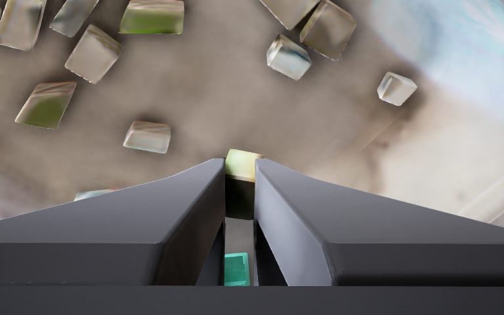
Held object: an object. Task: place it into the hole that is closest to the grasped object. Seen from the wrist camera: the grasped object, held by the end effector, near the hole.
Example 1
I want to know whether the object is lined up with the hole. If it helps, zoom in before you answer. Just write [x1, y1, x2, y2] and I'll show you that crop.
[100, 85, 330, 315]
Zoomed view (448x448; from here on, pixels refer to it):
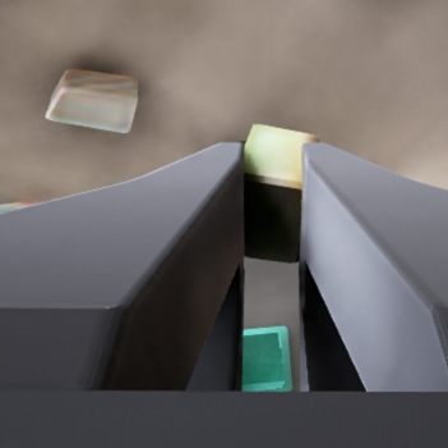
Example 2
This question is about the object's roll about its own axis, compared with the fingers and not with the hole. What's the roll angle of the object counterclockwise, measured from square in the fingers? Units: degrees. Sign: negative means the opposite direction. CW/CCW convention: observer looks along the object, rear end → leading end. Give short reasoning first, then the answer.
Across its leading end, its midline runs from [248, 231] to [306, 240]
Square in the fingers, that would run from [247, 235] to [306, 235]
So it's rolled about 12° clockwise
So: -12
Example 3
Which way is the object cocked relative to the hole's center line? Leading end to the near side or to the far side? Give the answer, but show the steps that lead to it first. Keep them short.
Leading end at [277, 235]
10 mm back along its center line: [278, 171]
If it were straight, that would be at [268, 159]
The difference has a component of 10.8 px to the near side
At about 5.61 px/mm, that's 10.8 / 5.61 = 1.9 mm
Its rear end leans asin(1.9 / 10) = 11° that way, so its leading end points to the far side
So: far side
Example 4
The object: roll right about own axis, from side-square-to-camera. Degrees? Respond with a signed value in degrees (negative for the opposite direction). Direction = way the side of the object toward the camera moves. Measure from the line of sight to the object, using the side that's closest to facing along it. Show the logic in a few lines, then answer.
Across its leading end, its midline runs from [248, 231] to [306, 240]
Square to the camera, that would run from [247, 235] to [306, 236]
So it's rolled about 11° left
So: -11
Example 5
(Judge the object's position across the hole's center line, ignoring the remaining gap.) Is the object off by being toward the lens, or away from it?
Away from the lens, 5.5 mm.
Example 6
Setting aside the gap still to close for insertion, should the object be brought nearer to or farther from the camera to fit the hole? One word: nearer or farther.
nearer
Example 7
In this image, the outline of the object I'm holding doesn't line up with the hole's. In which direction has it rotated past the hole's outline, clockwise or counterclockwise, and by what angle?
Clockwise, 15°.
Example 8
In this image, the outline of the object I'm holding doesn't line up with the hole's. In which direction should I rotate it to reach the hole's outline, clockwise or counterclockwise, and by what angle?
Counterclockwise, 15°.
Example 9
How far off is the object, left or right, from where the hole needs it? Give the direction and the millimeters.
5.2 mm right
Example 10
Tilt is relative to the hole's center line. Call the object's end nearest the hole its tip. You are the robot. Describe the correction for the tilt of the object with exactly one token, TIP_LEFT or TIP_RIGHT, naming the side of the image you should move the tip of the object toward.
TIP_RIGHT
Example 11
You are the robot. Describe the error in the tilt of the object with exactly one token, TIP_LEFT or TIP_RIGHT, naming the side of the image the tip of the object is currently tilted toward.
TIP_LEFT
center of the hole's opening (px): [246, 362]
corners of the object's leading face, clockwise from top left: [256, 204], [313, 212], [299, 269], [240, 259]
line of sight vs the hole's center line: 46°
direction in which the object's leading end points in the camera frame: [-0.02, 0.71, 0.70]
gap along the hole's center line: 12.5 mm
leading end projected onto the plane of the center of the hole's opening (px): [287, 321]
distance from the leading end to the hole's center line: 7.6 mm
